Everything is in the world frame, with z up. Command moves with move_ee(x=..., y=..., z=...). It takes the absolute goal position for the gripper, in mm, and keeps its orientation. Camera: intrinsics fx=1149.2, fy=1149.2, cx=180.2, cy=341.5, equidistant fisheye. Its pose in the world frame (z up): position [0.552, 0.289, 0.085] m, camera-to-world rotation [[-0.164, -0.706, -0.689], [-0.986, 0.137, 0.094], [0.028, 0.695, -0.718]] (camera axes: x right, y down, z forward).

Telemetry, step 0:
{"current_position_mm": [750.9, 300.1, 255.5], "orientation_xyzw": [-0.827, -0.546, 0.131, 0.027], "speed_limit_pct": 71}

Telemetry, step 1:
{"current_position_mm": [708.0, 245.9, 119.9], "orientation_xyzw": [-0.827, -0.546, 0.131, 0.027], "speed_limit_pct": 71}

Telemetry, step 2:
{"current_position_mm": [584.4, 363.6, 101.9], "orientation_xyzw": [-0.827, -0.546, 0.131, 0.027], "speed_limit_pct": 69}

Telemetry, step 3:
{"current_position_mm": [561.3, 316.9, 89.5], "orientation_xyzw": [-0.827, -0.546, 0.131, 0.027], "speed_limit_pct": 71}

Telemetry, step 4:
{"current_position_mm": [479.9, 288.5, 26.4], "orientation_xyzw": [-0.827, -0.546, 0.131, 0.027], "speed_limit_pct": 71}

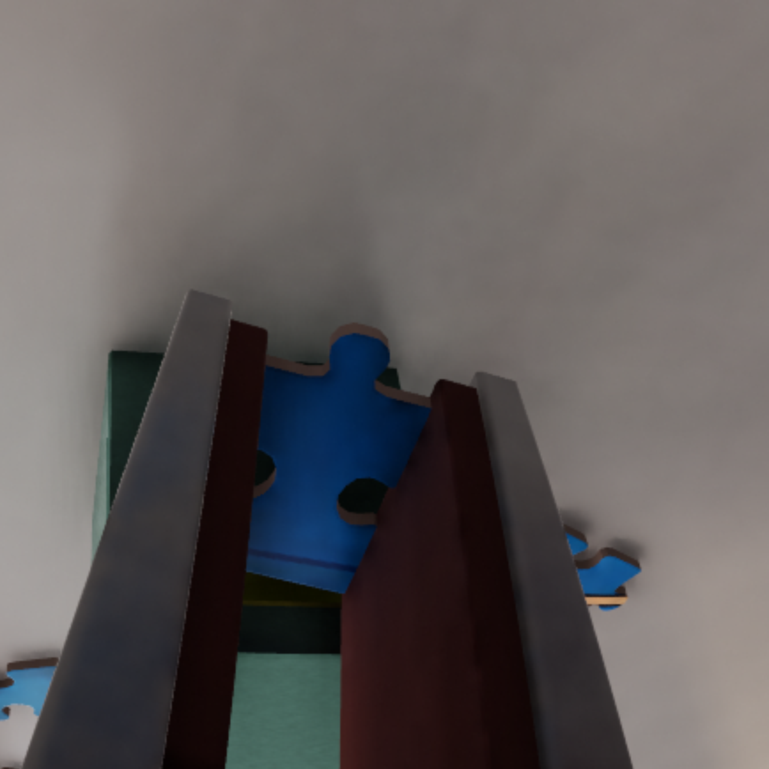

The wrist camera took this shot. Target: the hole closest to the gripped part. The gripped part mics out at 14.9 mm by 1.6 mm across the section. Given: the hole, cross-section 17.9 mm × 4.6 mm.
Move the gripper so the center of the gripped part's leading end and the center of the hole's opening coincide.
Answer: move_ee(x=476.1, y=288.9, z=24.6)

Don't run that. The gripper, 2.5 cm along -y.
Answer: move_ee(x=479.9, y=263.5, z=26.4)

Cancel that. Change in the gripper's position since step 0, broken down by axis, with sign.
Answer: [-271.0, -11.6, -229.1]
